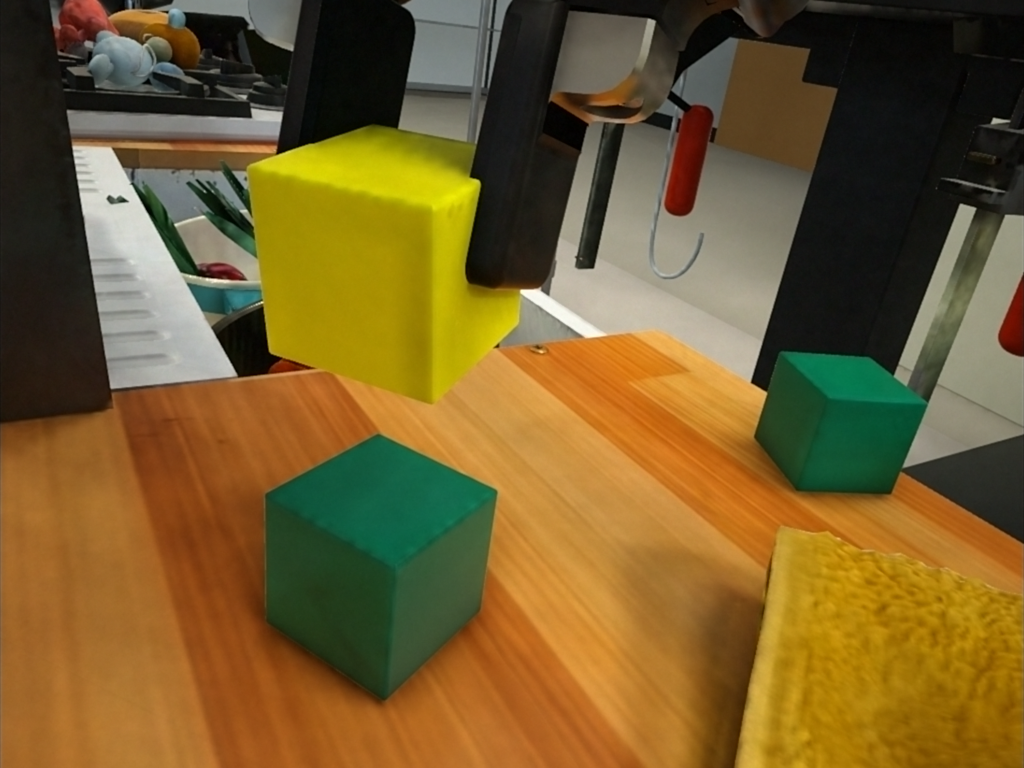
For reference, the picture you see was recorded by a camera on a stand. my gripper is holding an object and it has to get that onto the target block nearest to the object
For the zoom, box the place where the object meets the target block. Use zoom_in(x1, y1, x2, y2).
zoom_in(60, 0, 640, 580)
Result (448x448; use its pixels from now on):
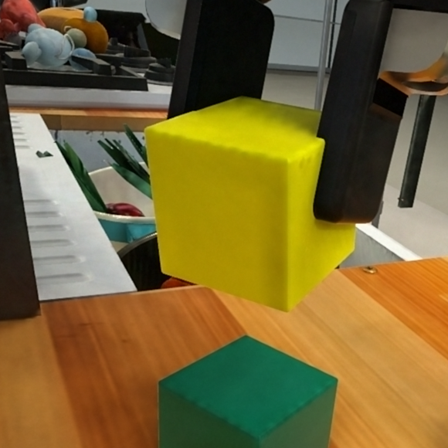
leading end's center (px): (262, 261)
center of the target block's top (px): (251, 378)
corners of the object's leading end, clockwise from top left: (160, 273), (243, 220), (355, 251), (288, 315)
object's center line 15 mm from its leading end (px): (261, 194)
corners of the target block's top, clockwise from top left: (155, 380), (245, 332), (340, 377), (259, 439)
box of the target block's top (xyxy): [155, 332, 340, 439]
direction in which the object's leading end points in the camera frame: [-0.06, 0.85, 0.53]
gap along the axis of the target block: 28.3 mm
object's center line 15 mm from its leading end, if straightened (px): (267, 192)
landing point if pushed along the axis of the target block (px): (254, 374)
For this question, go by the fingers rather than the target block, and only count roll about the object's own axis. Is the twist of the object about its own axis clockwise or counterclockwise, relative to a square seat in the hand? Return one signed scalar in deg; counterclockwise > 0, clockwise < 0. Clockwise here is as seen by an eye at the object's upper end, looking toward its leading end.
2
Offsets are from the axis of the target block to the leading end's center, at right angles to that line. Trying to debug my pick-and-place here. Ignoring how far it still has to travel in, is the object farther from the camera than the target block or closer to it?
Farther
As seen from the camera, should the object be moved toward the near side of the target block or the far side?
near
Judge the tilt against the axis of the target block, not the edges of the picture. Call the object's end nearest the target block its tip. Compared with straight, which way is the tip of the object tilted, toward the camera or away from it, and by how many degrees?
Away from the camera, 5°
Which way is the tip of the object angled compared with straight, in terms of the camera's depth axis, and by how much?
Away from the camera, 5°
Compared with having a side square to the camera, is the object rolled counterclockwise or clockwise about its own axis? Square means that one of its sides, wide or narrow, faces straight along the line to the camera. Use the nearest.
clockwise
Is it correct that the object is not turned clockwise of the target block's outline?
Yes
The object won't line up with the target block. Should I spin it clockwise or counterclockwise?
Spin it 8° clockwise.
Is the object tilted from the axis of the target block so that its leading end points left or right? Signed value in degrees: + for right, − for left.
5
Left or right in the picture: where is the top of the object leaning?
Left
